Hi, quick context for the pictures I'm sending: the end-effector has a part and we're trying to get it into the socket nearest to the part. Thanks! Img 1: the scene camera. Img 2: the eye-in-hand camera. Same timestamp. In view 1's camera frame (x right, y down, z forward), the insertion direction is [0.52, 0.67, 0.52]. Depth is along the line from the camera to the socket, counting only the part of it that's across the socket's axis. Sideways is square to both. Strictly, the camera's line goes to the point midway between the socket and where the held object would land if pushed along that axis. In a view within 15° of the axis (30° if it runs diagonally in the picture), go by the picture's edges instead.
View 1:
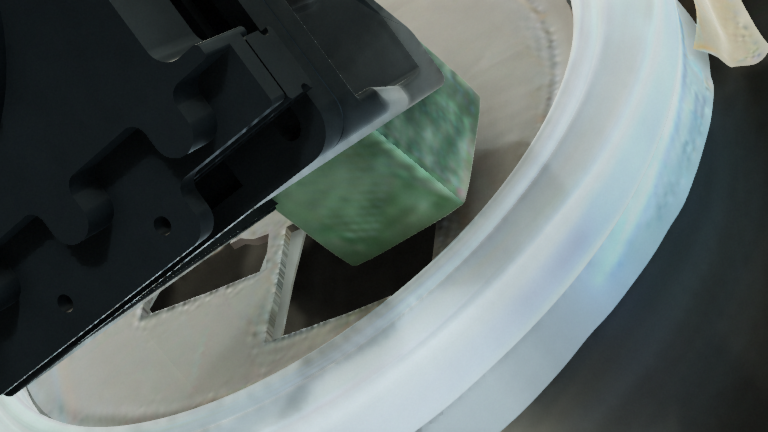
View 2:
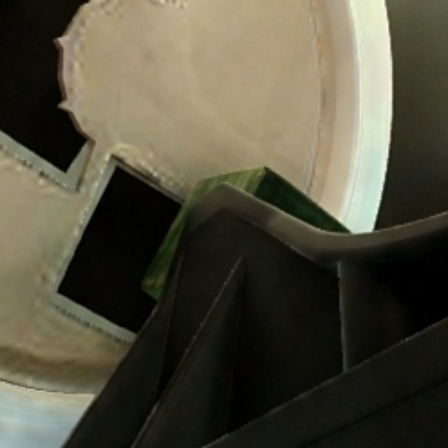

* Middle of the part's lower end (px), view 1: (419, 183)
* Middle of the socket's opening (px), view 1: (354, 250)
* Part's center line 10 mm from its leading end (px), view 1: (382, 153)
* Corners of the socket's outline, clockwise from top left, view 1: (286, 226), (441, 159), (433, 279), (263, 346)
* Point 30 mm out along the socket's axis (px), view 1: (266, 140)
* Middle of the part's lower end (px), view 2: (216, 264)
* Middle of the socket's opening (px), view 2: (144, 261)
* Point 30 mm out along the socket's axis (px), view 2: (240, 269)
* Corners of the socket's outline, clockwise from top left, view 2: (112, 152), (224, 225), (175, 363), (46, 304)
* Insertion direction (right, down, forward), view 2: [-0.70, 0.03, 0.71]
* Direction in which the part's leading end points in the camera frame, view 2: [-0.53, 0.12, 0.84]
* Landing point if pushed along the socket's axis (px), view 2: (204, 263)
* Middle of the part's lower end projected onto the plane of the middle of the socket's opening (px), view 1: (430, 198)
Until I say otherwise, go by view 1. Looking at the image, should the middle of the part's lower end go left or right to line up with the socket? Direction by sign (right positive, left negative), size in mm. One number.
-18
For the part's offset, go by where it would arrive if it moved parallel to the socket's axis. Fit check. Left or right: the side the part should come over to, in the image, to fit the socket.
Left
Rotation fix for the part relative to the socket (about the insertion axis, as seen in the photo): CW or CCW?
CCW
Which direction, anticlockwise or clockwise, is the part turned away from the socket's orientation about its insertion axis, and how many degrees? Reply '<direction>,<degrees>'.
clockwise,7
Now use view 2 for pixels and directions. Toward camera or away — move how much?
18 mm toward the camera.
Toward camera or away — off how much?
18 mm away from the camera.
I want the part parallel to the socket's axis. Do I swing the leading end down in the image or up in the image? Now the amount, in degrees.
Up, 3°
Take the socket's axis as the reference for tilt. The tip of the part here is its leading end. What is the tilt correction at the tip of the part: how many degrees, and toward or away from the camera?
13° toward the camera
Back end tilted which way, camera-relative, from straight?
Toward the camera.
